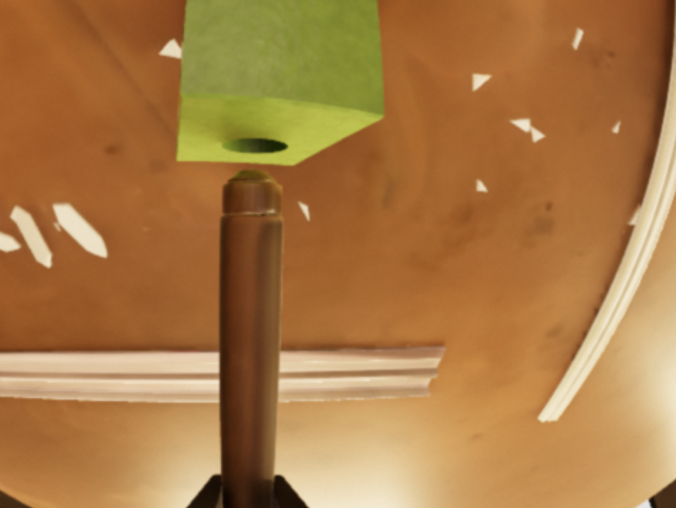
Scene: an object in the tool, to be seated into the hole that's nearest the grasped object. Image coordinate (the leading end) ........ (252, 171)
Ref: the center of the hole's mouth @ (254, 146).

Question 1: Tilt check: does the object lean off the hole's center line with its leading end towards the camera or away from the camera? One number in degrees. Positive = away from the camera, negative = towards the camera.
-1
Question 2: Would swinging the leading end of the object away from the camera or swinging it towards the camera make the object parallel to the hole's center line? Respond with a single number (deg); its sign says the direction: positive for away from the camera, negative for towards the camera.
1
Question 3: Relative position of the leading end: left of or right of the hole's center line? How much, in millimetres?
Left, 0.4 mm
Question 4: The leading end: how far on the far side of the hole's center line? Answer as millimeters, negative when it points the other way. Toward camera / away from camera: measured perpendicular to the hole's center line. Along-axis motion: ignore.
-4.6
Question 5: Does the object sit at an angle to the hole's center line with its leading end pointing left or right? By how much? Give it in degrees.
0°
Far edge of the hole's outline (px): (254, 153)
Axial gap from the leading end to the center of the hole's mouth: 7.0 mm
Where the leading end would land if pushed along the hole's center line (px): (253, 141)
